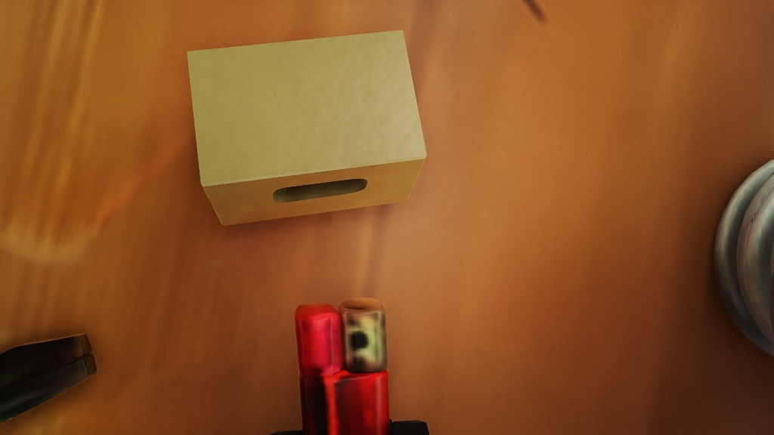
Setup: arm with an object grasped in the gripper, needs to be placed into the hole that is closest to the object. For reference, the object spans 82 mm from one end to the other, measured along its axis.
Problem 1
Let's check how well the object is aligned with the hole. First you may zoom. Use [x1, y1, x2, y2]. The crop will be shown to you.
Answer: [140, 85, 490, 435]
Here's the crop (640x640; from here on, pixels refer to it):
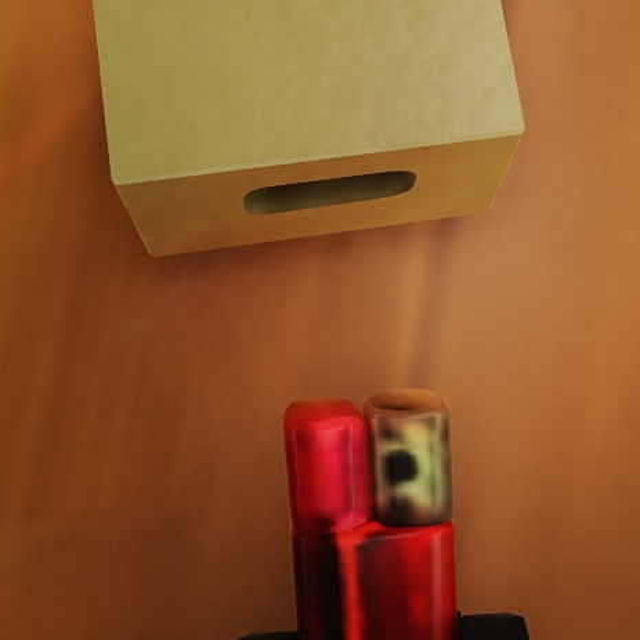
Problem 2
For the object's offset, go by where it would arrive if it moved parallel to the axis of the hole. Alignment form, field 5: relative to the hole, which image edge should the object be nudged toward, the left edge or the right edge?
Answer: Left edge
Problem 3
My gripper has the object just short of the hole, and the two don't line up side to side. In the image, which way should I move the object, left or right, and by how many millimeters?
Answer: Left, 1 mm
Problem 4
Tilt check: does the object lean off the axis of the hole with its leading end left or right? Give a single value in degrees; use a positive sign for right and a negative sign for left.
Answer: 5.5
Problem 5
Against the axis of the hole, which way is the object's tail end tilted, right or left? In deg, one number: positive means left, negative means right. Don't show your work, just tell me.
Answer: 5.5
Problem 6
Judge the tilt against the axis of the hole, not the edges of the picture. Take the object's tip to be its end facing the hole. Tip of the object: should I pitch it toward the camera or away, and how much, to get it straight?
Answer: Away, 25.6°
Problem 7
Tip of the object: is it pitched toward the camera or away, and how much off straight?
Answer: Toward, 25.6°
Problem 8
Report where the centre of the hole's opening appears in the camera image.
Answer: (329, 192)
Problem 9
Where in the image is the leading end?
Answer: (365, 400)
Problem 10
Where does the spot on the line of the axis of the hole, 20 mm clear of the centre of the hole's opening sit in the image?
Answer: (352, 340)
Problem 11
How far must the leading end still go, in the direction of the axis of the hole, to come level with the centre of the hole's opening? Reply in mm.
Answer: 28 mm
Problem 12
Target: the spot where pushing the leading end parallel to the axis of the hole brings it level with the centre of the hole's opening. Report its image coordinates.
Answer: (334, 191)
